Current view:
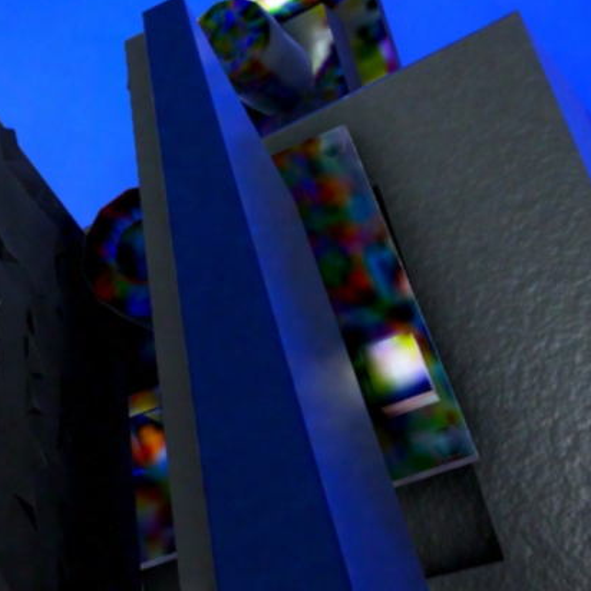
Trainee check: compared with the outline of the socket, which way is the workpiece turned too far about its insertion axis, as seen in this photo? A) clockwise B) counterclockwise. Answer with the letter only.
B
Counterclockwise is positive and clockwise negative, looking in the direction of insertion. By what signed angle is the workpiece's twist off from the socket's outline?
+3°
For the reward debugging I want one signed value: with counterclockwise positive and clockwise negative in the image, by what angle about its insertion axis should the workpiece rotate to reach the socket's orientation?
-3°
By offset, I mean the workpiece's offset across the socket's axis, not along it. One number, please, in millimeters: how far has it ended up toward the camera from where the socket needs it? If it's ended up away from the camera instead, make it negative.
-1.5 mm
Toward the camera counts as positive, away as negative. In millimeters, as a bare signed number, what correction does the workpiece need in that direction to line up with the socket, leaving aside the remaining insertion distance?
1.5
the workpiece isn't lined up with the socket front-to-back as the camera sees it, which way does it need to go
forward, toward the camera
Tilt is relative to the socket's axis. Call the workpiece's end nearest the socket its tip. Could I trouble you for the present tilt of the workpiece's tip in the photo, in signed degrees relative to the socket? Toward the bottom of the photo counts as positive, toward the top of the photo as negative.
+9°
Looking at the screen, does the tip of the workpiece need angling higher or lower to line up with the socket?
Higher
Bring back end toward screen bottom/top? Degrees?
Toward screen bottom, 9°
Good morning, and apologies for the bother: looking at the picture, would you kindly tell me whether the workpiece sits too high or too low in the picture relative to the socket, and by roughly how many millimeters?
Too high, by 6.9 mm
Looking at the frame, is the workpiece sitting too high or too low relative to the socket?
Too high
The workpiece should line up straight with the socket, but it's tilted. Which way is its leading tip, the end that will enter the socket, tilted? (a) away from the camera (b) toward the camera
a
